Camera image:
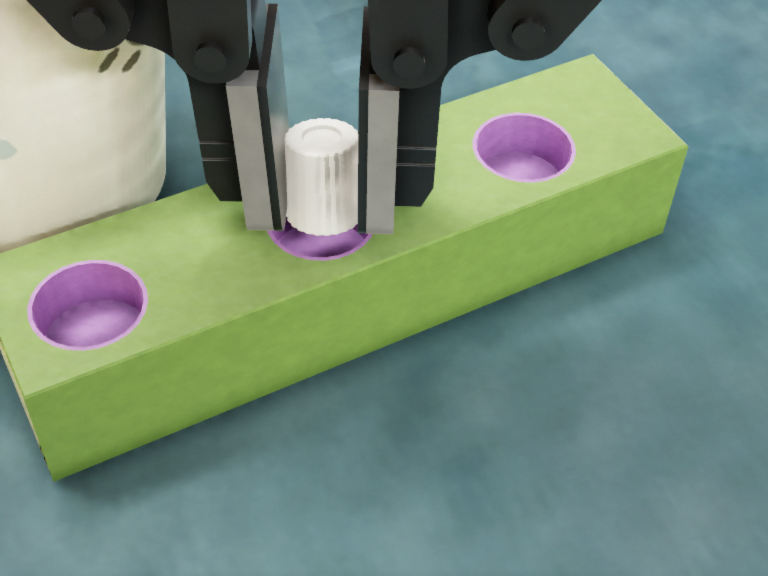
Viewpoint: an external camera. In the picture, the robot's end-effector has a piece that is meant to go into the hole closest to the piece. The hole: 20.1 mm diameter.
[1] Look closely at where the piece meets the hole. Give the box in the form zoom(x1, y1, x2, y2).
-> zoom(200, 80, 430, 310)
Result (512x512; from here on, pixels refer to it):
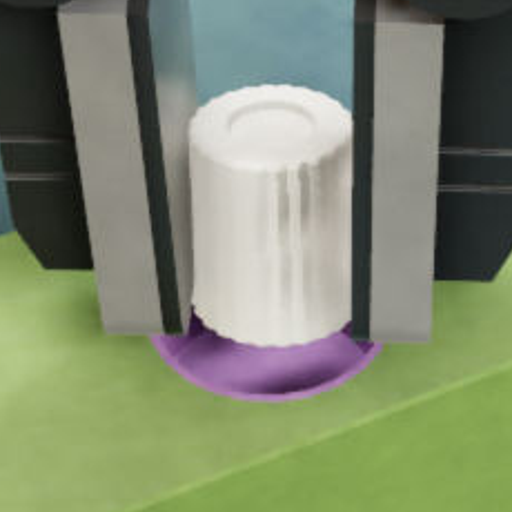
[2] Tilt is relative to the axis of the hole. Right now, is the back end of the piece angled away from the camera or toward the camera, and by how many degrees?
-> Away from the camera, 11 degrees
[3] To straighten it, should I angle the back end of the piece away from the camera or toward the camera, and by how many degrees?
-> Toward the camera, 11 degrees
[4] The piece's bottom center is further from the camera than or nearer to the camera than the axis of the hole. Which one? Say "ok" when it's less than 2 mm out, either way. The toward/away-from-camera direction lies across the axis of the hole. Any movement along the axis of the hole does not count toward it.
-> ok
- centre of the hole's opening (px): (269, 311)
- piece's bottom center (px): (277, 300)
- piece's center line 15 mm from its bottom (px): (272, 153)
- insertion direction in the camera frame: [-0.03, 0.66, 0.75]
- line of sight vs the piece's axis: 56°
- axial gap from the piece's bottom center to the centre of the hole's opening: 0.18 cm
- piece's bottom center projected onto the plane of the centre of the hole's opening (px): (277, 314)
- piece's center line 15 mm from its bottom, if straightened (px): (275, 174)
